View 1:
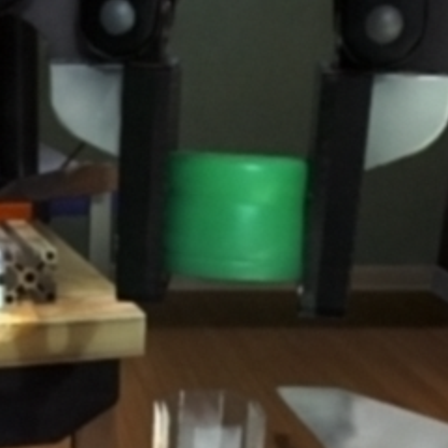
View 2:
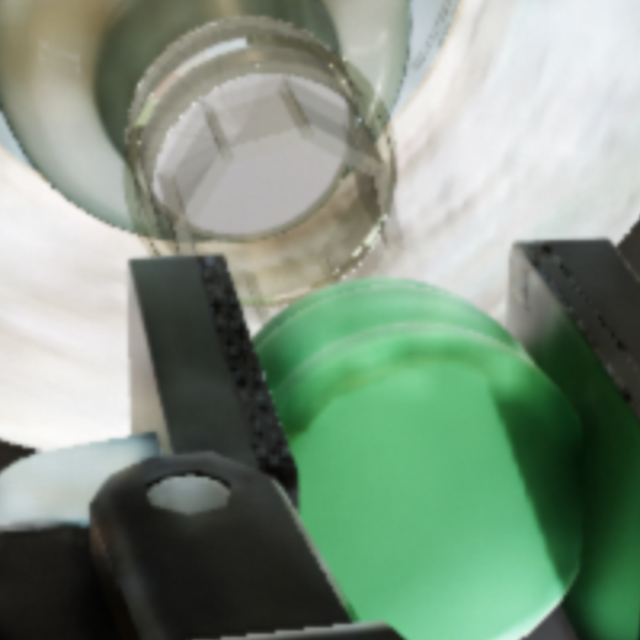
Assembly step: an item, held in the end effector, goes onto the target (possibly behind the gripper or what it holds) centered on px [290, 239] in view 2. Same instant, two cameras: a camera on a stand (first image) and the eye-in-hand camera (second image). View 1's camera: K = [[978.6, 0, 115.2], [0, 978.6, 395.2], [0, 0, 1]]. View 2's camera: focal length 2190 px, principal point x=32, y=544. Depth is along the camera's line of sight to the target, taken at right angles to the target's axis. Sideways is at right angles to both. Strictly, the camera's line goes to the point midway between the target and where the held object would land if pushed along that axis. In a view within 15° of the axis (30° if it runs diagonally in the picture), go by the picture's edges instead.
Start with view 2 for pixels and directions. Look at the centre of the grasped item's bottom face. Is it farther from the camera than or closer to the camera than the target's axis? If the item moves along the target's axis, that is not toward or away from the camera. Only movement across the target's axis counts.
Farther
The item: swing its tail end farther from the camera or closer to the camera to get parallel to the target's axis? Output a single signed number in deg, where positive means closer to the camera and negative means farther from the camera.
-6
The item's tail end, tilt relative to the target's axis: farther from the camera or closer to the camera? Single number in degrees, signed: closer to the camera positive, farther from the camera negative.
6
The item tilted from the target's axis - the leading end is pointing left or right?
Left
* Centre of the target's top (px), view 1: x=210, y=408
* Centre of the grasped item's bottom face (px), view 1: x=231, y=270
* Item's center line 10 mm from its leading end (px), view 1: x=236, y=209
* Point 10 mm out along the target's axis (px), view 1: x=213, y=355
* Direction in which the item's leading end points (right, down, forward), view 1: [-0.05, 0.97, 0.25]
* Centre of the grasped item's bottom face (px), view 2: x=371, y=434
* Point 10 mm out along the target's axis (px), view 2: x=308, y=280
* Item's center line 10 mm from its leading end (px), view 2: x=398, y=477
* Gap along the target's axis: 27.2 mm
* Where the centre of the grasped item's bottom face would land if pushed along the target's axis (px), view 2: x=314, y=304
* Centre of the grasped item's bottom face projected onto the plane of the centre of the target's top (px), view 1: x=220, y=421
